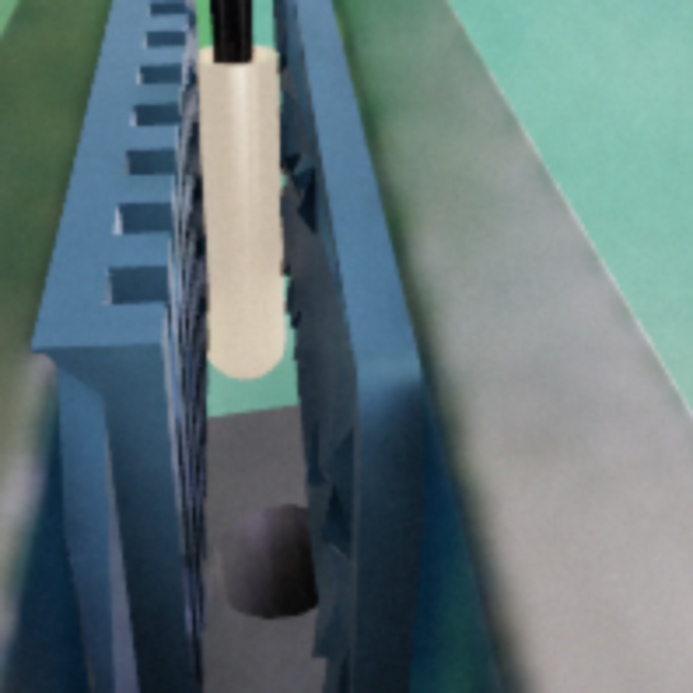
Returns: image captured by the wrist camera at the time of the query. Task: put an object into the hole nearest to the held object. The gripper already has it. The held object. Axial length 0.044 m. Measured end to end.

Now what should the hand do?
Swing the object's rear end 7 degrees left and 4 degrees towards the camera, pivoting on its leading end. Then push it straight in.
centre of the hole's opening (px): x=280, y=558
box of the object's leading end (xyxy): [206, 345, 285, 386]
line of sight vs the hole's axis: 46 degrees
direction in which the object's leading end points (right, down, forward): [0.03, 0.95, 0.30]
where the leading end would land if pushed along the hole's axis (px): x=281, y=567
